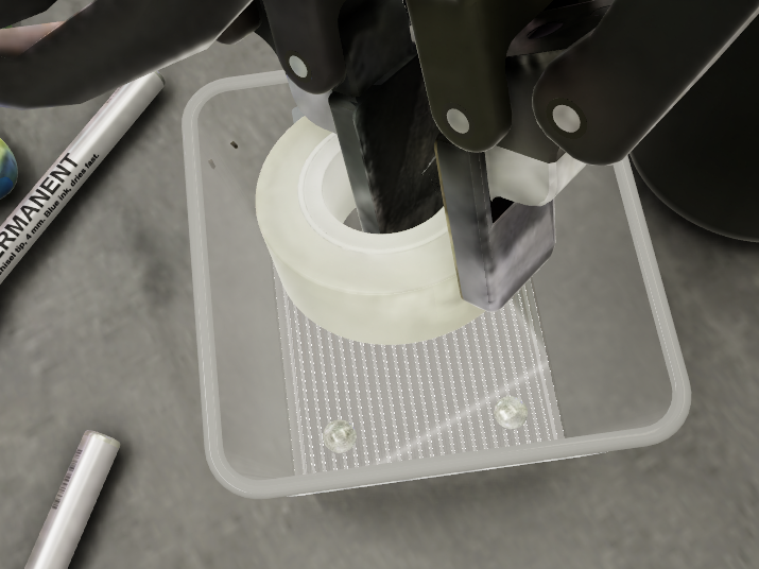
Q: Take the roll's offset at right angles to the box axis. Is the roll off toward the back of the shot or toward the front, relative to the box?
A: Toward the front
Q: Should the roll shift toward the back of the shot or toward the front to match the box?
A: Toward the back
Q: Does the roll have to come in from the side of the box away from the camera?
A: No
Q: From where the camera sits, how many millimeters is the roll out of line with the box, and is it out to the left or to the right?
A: 3.2 mm, to the left
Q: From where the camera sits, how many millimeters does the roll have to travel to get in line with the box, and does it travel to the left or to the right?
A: 3.2 mm, to the right
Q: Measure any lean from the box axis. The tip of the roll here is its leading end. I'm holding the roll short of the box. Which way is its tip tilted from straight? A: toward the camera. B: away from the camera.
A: A
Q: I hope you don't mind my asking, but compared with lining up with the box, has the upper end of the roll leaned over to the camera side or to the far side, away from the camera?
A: Far side
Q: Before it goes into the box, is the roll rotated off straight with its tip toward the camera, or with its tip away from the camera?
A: It's rotated with its tip toward the camera.
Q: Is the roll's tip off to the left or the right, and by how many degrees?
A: The right, 7°
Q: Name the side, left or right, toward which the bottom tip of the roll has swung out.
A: right
